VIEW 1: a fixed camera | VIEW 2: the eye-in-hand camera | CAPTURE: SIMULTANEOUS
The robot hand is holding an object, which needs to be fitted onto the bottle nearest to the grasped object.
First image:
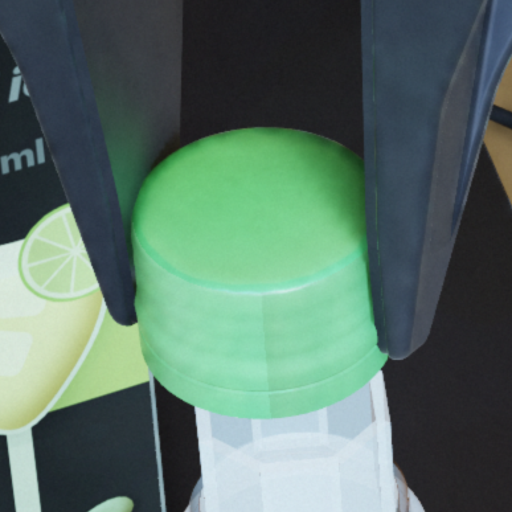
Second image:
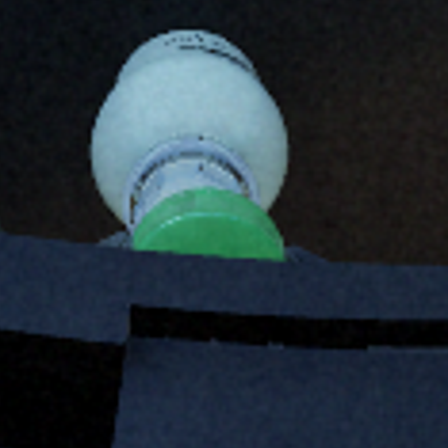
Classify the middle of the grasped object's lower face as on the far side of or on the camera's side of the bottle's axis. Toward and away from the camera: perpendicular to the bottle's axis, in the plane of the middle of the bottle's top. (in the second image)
Far side
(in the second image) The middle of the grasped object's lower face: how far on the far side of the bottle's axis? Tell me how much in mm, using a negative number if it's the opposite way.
3.3
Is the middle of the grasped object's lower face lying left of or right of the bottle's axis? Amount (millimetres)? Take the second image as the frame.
2.1 mm right
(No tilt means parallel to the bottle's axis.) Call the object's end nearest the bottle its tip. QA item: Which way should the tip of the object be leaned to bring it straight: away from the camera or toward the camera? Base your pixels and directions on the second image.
The tip should be leaned 3° toward the camera.
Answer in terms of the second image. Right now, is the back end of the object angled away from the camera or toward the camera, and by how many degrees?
Toward the camera, 3 degrees
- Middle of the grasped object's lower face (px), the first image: (268, 330)
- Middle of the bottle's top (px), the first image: (291, 405)
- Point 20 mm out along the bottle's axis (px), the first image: (277, 250)
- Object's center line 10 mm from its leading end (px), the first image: (262, 255)
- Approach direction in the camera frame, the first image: [0.03, 0.74, 0.68]
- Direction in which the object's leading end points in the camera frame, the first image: [0.02, 0.70, 0.71]
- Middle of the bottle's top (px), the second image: (192, 230)
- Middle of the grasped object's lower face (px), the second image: (206, 260)
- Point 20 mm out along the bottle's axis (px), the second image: (193, 266)
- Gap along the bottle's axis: 7.0 mm
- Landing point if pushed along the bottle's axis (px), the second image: (205, 247)
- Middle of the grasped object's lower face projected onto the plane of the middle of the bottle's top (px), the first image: (272, 384)
